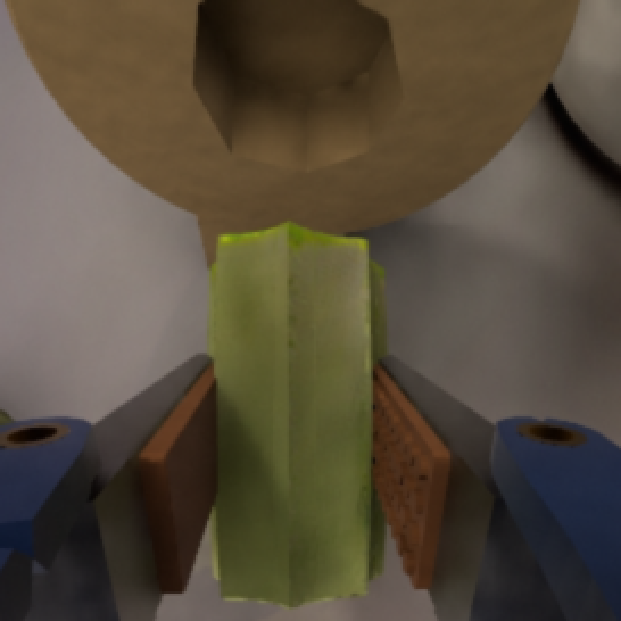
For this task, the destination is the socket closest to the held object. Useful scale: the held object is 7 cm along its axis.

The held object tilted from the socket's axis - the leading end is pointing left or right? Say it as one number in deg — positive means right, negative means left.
-1

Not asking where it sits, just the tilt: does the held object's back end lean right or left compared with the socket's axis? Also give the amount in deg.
1° right

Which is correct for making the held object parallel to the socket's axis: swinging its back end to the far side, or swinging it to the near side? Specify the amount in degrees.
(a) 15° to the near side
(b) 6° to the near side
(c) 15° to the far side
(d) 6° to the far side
b

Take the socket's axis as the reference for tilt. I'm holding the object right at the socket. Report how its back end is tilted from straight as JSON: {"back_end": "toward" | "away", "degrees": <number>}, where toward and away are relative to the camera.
{"back_end": "away", "degrees": 6}

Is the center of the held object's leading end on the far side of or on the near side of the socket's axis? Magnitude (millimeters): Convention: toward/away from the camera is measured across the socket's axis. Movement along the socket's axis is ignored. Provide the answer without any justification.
11.7 mm to the far side

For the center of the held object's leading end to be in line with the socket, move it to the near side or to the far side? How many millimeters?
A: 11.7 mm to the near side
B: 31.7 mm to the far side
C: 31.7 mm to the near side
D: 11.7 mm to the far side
A
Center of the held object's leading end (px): x=293, y=263
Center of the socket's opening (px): x=294, y=94
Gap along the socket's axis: 28.8 mm
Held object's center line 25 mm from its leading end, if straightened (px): x=291, y=374
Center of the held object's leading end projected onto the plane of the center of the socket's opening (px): x=295, y=141
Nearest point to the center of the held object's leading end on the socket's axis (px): x=292, y=231
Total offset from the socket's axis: 11.7 mm
